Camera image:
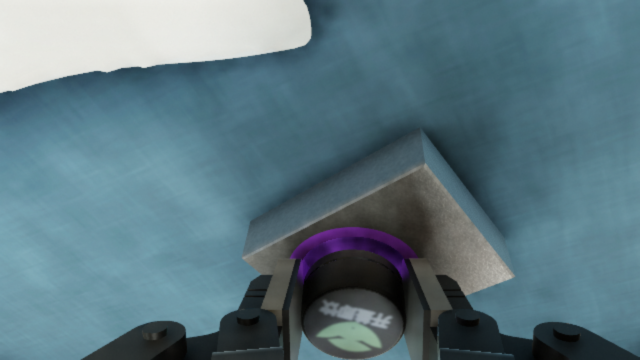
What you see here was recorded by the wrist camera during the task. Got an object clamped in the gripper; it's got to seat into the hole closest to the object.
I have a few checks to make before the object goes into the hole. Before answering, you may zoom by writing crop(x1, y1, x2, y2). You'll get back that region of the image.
crop(280, 160, 480, 360)
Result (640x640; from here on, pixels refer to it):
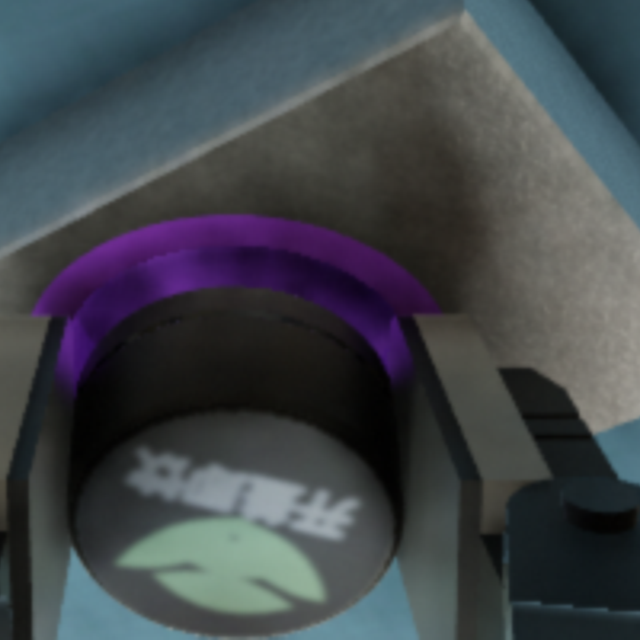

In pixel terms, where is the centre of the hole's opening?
[237, 367]

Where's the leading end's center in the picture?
[234, 409]

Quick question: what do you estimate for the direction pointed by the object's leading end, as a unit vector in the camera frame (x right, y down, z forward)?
[0.06, -0.52, 0.86]

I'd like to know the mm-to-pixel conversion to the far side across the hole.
6.7

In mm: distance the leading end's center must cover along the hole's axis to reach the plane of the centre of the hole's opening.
5.1 mm

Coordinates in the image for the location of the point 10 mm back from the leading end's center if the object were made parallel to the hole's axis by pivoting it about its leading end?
[232, 498]

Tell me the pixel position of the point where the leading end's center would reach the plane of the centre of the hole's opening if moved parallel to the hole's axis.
[235, 367]

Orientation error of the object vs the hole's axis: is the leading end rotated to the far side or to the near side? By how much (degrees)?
far side, 8.6°

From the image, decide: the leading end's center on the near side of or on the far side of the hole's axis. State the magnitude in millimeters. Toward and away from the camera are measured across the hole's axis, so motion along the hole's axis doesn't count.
0.0 mm

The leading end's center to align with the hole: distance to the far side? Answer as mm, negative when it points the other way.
0.0

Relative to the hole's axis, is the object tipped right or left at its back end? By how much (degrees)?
right, 0.8°

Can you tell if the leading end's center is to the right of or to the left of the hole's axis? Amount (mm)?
left, 0.2 mm

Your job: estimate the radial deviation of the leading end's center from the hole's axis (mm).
0.2 mm

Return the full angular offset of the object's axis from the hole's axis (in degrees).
8.6°
